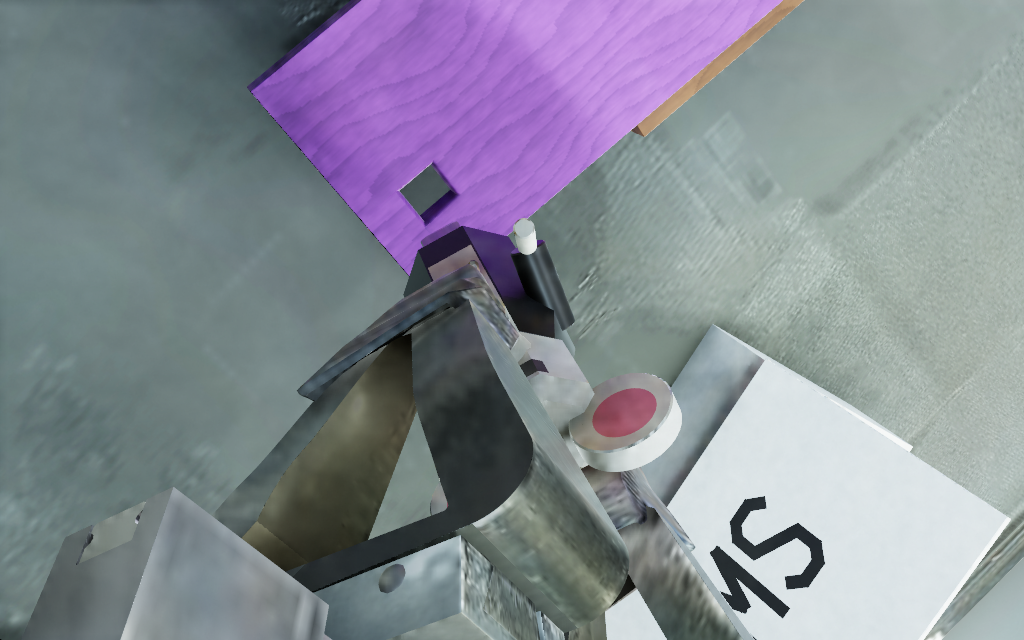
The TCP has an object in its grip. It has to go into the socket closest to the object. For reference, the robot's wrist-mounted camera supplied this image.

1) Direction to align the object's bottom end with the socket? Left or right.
right

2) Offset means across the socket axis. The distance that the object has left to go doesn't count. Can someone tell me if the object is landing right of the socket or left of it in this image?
It's landing left of it.

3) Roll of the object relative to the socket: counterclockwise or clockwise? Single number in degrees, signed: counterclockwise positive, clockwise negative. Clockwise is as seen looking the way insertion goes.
-8

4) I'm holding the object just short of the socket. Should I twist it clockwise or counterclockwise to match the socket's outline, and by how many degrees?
Counterclockwise, 8 degrees.

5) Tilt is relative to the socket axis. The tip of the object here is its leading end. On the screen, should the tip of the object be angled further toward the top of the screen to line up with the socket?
No

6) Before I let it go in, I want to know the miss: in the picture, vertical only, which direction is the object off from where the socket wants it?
Down

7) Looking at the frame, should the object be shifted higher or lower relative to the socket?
Higher

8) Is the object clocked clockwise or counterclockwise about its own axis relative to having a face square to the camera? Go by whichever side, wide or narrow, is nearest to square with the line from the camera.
counterclockwise
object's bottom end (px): (444, 241)
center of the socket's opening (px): (429, 193)
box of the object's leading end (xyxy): [422, 219, 466, 262]
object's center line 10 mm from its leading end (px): (453, 258)
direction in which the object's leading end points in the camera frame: [-0.25, -0.46, 0.85]
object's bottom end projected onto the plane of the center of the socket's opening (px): (415, 212)
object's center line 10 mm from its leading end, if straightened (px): (458, 254)
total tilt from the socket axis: 9°
